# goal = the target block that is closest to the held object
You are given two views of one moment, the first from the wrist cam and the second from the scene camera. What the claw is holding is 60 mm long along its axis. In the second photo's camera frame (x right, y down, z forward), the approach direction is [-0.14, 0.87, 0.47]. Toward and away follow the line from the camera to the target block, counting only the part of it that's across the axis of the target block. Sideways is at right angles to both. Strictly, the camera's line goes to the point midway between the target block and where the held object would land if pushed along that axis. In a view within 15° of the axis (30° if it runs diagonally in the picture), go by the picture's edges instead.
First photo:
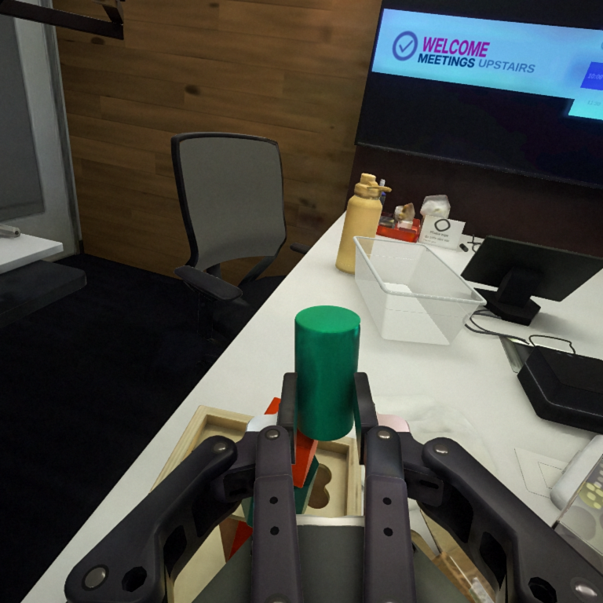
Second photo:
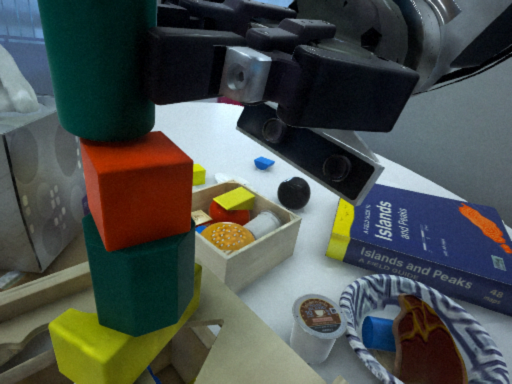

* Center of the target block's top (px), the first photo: (291, 420)
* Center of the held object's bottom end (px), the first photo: (324, 421)
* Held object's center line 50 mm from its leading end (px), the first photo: (327, 336)
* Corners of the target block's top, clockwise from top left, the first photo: (274, 395), (324, 412), (310, 450), (253, 430)
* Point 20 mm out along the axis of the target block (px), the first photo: (296, 391)
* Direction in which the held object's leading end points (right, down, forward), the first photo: [0.00, 0.92, 0.38]
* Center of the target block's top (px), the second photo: (135, 146)
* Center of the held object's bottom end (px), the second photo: (109, 121)
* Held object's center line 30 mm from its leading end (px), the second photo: (102, 29)
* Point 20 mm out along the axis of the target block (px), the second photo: (132, 84)
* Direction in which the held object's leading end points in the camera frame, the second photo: [-0.20, 0.79, 0.58]
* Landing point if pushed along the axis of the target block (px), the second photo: (110, 131)
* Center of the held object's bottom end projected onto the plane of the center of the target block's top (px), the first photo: (323, 426)
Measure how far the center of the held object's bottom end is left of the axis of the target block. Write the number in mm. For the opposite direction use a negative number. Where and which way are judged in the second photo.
+7.6
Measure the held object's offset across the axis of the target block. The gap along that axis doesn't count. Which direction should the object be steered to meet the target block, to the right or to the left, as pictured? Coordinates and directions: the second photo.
It should be steered to the right.
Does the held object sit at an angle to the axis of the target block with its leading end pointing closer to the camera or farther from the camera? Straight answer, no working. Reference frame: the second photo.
Farther
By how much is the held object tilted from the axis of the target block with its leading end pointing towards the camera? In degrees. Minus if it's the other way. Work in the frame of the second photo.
-9
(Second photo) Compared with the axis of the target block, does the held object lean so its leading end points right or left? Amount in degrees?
0 degrees
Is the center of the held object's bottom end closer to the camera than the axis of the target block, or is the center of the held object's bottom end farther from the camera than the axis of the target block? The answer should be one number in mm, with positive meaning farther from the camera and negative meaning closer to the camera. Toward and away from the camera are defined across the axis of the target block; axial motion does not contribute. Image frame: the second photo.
+15.3
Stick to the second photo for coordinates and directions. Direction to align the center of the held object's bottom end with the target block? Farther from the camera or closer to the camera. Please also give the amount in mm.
Closer, 15.3 mm
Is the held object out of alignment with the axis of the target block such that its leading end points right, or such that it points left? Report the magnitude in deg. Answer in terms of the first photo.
Right, 9 degrees
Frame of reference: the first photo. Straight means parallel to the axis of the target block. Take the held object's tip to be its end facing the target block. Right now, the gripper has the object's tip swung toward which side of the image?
Right
